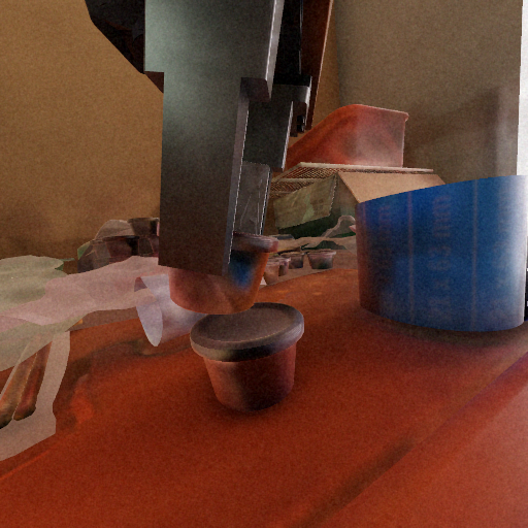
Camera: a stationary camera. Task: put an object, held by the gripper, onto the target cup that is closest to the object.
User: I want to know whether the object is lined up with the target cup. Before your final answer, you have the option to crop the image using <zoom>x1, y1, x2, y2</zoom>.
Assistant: <zoom>90, 160, 380, 450</zoom>
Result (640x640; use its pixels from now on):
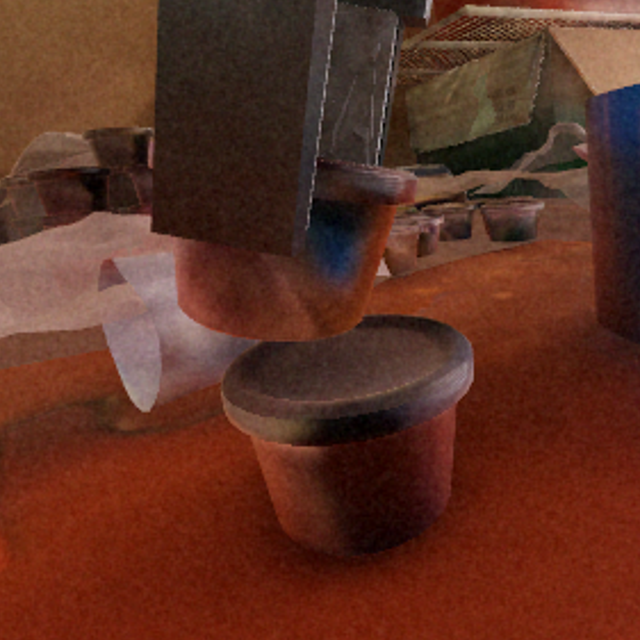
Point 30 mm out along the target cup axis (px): (326, 170)
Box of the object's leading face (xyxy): [176, 282, 363, 344]
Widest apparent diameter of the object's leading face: 187 px
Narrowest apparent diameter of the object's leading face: 61 px
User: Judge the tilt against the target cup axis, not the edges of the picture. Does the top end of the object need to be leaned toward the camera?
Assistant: No
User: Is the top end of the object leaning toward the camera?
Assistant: Yes
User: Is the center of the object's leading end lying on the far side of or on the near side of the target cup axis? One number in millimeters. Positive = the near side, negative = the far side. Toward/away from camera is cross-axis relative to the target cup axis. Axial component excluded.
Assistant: -3.1
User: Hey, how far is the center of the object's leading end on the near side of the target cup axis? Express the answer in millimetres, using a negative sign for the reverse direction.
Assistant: -3.1
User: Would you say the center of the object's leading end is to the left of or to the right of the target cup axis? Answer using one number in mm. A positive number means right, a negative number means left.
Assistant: -11.2
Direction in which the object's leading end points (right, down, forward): [-0.15, 0.98, 0.14]
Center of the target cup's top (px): (348, 349)
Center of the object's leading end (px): (274, 308)
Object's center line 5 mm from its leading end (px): (278, 279)
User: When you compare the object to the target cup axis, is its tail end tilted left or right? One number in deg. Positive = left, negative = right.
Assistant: -13.9
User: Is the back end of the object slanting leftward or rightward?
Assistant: It slants rightward.
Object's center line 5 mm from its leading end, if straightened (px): (270, 279)
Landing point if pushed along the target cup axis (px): (280, 354)
